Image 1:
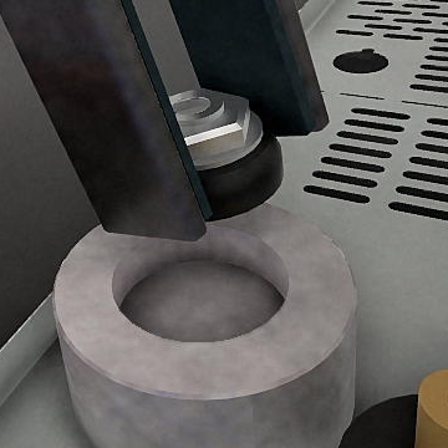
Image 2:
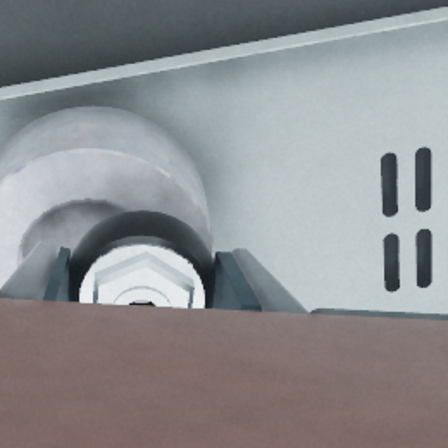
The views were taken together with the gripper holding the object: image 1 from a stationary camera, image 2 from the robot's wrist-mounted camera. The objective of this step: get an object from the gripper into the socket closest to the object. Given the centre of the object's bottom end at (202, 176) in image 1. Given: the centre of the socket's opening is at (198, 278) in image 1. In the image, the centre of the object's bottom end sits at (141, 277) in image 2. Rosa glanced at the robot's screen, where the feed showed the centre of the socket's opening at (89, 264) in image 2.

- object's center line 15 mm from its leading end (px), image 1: (191, 105)
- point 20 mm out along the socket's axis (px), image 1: (189, 187)
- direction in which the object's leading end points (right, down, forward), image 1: [0.21, 0.89, 0.41]
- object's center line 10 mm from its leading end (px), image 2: (141, 302)
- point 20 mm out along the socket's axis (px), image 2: (86, 315)
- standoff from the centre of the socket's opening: 14 mm
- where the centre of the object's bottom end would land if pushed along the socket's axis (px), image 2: (139, 243)
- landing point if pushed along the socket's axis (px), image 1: (207, 237)
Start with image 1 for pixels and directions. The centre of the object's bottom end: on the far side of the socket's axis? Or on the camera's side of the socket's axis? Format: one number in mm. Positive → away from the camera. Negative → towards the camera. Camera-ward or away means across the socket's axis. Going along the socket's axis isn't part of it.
12
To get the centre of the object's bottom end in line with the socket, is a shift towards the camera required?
yes
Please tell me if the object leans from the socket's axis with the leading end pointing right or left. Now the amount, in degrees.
right, 3 degrees
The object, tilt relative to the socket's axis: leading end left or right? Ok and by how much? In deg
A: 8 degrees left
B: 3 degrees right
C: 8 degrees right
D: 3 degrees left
B
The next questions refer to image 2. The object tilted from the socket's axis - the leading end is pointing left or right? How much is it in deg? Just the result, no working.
right, 1 degree
